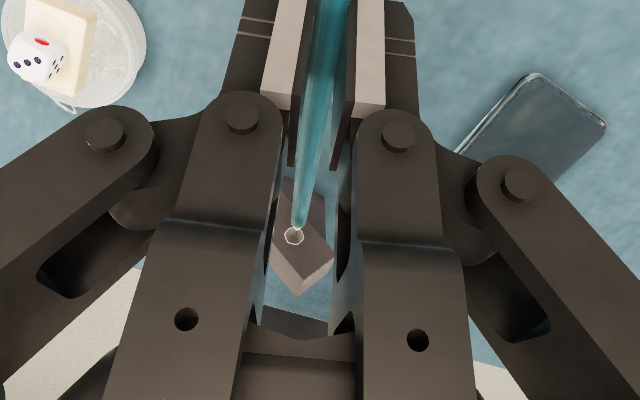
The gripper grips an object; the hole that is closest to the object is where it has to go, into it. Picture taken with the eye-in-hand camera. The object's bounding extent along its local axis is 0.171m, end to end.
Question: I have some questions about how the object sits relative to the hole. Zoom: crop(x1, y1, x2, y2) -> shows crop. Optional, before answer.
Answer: crop(250, 170, 350, 270)
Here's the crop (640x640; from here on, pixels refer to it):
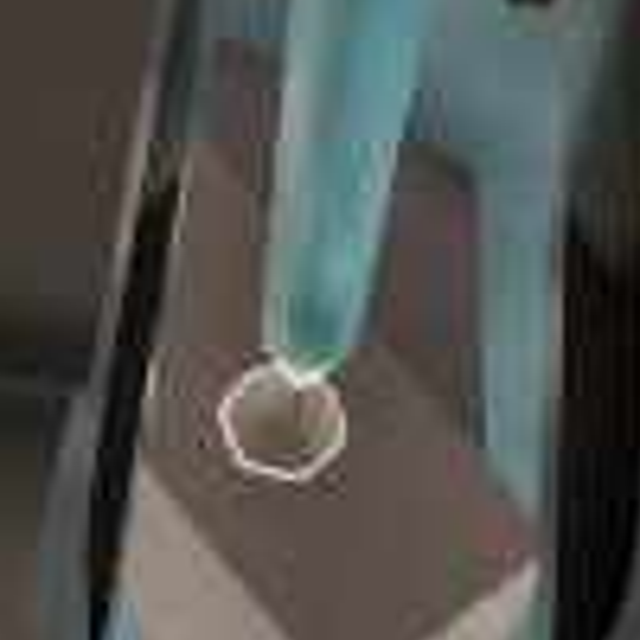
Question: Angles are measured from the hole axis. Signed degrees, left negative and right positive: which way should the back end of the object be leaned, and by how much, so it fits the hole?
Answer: +2°
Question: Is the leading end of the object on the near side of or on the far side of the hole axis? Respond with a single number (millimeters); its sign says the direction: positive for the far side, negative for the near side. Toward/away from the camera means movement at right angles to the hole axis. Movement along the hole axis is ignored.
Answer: 0.2
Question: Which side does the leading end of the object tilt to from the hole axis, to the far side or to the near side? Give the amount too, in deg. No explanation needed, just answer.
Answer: Far side, 9°
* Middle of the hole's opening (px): [283, 421]
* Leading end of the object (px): [299, 390]
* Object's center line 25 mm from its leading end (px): [316, 285]
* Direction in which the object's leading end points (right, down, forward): [-0.10, 0.37, 0.92]
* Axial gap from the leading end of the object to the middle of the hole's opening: 5.8 mm
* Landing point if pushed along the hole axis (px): [290, 421]
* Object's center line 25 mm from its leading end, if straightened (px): [343, 241]
